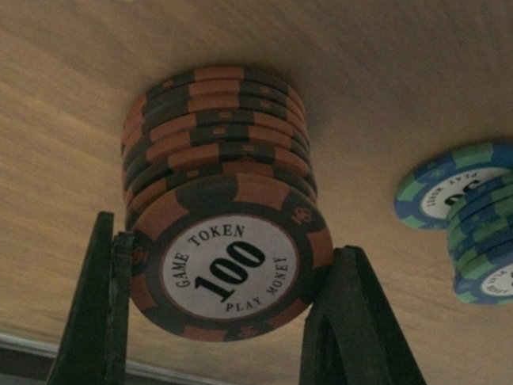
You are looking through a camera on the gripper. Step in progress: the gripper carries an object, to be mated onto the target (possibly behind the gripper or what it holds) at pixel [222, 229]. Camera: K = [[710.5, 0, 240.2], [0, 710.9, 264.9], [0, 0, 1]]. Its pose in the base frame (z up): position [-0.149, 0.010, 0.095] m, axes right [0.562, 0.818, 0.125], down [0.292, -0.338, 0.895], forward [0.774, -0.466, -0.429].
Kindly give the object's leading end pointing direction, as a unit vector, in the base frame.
[0.32, -0.24, -0.92]

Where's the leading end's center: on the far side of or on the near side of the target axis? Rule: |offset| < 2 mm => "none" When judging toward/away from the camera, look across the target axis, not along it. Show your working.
Leading end at (228, 259), target at (222, 229)
Gap along the axis ≈ 10.0 mm
Pushed straight on, it lands at (222, 214)
Its miss has a component of 15.5 px to the near side
Scale that way ≈ 2.42 px/mm
Offset = 15.5 / 2.42 = 6.4 mm
So: near side

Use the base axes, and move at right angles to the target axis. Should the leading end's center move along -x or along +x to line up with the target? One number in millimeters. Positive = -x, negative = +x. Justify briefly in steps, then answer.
Move right ≈ -0.3 mm, along [0.53, 0.85, 0.00]
Move to the far side ≈ 6.4 mm, along [0.85, -0.53, 0.00]
x: -0.3 × 0.53 + 6.4 × 0.85 = 5.3 mm
So: -5.3

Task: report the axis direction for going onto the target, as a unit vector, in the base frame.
[0.00, 0.00, -1.00]

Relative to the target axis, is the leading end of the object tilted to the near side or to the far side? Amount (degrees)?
far side, 23°

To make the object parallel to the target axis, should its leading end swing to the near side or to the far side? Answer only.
near side

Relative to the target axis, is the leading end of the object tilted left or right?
left

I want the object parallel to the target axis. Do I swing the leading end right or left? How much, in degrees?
right, 2°

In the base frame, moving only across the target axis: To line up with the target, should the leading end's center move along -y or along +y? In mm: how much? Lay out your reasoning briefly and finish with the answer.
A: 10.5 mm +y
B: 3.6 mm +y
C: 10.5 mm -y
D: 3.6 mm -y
Move right ≈ -0.3 mm, along [0.53, 0.85, 0.00]
Move to the far side ≈ 6.4 mm, along [0.85, -0.53, 0.00]
y: -0.3 × 0.85 + 6.4 × -0.53 = -3.6 mm
So: D
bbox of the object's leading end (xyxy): [122, 171, 330, 332]
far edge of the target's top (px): (228, 271)
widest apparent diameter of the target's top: 195 px
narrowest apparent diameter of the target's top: 94 px
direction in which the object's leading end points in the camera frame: [-0.13, -0.65, 0.75]
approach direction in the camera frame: [-0.13, -0.89, 0.43]
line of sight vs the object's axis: 41°
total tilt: 23°
